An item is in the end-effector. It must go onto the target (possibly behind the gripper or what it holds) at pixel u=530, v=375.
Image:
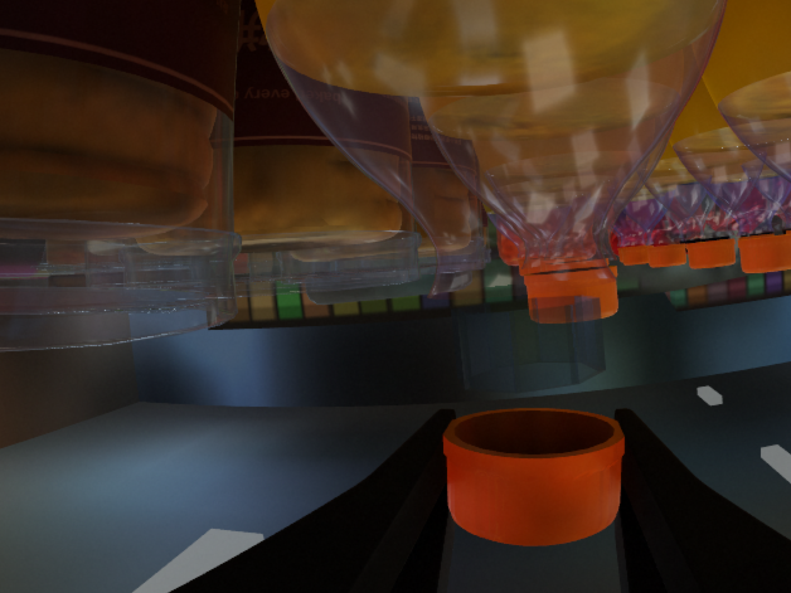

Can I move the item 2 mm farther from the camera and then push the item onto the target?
Not yet. Tilt the item's rear end 5° right, pivoting on its leading end. Then make that move, and push it straight on.
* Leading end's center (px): (534, 429)
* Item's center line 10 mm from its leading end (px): (533, 482)
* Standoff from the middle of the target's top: 9 mm
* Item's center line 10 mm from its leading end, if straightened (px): (539, 481)
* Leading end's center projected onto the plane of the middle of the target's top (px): (529, 378)
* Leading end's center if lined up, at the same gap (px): (535, 425)
